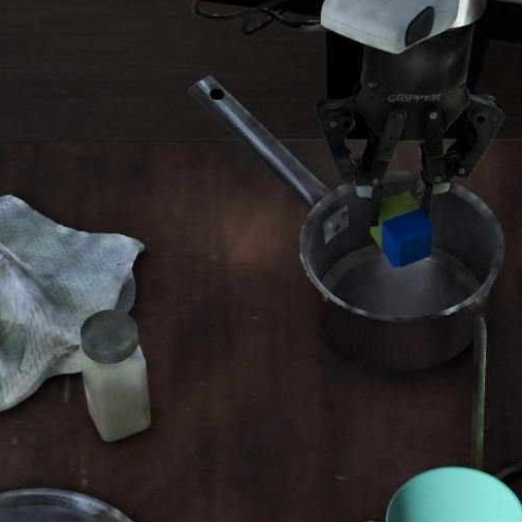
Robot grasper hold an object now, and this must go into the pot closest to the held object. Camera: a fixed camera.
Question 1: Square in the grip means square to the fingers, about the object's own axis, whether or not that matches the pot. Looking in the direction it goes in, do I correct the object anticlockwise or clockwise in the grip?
clockwise
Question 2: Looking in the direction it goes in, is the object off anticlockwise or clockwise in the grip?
anticlockwise
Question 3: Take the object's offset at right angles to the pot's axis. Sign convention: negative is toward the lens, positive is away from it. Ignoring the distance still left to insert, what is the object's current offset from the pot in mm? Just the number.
-8.2
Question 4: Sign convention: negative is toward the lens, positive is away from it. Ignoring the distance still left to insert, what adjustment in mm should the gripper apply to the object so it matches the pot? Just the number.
8.2
